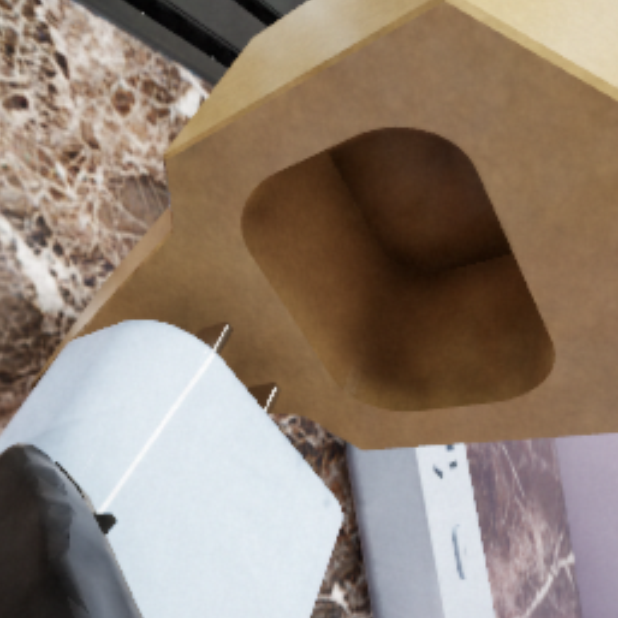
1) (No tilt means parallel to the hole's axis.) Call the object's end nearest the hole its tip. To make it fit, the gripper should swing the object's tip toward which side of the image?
Left
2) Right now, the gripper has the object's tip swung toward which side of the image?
Right
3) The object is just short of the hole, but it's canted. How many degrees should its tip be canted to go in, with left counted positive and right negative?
+2°
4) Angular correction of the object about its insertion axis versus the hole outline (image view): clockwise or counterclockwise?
clockwise
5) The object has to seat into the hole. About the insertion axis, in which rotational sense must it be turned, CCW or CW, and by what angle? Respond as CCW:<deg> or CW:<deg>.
CW:3
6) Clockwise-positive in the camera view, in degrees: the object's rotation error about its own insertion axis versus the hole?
-3°
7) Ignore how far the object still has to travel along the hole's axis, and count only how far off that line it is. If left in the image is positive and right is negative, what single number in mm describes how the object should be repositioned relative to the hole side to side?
-15 mm
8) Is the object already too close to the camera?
No
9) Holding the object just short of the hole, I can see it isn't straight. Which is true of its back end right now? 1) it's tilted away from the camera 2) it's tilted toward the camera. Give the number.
1
